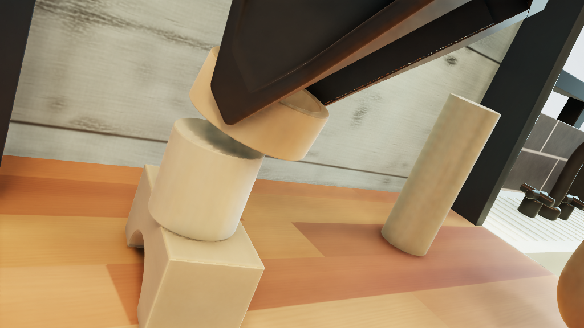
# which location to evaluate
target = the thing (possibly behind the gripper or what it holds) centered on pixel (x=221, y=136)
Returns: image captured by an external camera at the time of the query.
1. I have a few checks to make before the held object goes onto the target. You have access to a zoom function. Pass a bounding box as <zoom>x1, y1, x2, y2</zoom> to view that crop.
<zoom>130, 40, 330, 240</zoom>
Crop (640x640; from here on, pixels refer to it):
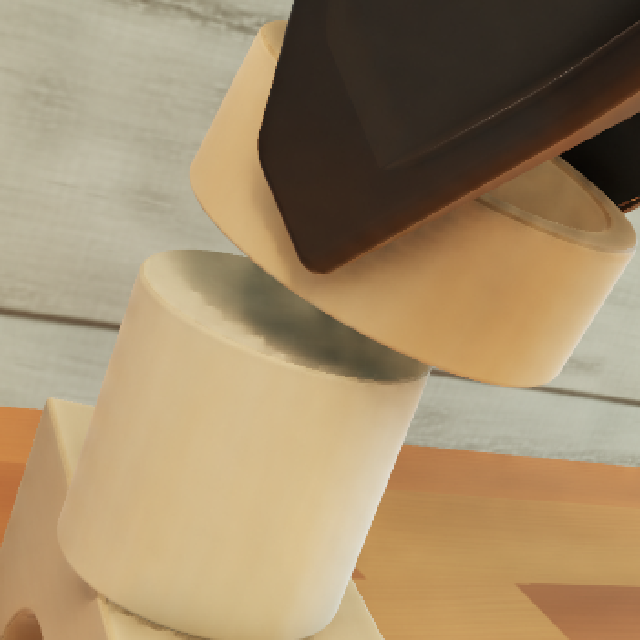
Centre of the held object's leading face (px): (379, 267)
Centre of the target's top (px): (290, 310)
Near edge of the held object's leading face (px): (358, 334)
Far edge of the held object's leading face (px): (396, 214)
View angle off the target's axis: 73 deg
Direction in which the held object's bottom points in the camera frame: [-0.50, 0.81, 0.32]
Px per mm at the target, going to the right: 10.7
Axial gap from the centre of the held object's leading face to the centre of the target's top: 6 mm
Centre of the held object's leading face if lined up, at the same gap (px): (311, 252)
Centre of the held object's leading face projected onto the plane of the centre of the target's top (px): (359, 323)
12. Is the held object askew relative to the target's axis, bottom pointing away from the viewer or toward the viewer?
Away
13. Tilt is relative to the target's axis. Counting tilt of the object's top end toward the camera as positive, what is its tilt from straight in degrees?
3°
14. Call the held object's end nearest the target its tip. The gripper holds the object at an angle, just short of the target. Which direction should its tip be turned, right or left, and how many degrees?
Right, 9 degrees
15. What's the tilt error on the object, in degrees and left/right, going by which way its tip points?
9° left
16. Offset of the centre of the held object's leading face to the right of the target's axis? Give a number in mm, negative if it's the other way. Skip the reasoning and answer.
7
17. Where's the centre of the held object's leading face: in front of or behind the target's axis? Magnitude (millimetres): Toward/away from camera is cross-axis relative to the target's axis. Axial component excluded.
4 mm behind
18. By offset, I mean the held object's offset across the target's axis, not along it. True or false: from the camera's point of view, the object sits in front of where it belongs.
False
